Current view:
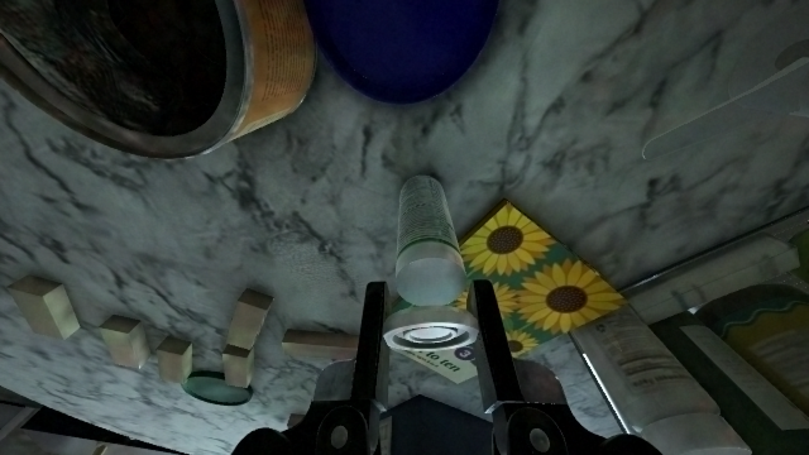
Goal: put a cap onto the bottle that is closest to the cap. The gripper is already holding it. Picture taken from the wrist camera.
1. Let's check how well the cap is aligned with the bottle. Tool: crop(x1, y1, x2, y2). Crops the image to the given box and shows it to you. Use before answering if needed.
crop(360, 240, 530, 410)
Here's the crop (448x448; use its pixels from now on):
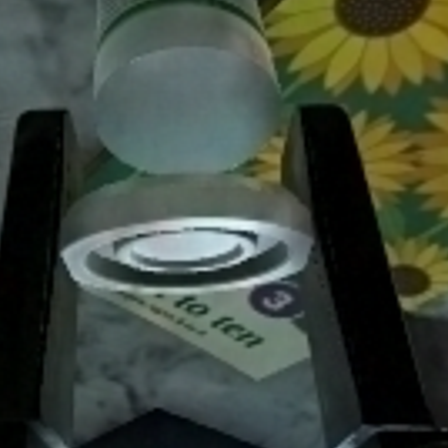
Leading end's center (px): [182, 216]
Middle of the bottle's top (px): [187, 117]
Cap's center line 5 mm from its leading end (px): [185, 255]
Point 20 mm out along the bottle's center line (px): [198, 235]
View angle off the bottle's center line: 47°
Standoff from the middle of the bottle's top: 15.6 mm
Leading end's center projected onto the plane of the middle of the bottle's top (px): [176, 128]
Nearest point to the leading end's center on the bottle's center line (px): [195, 205]
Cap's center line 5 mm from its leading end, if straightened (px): [185, 250]
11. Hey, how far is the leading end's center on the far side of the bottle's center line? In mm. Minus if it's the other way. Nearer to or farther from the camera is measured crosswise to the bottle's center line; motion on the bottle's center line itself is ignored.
+2.3
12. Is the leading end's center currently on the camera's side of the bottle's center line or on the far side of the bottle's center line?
Far side
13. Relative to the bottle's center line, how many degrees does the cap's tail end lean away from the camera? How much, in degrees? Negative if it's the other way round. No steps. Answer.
+16
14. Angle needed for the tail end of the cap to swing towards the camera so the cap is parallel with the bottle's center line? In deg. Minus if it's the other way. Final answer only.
+16
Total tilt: 16°
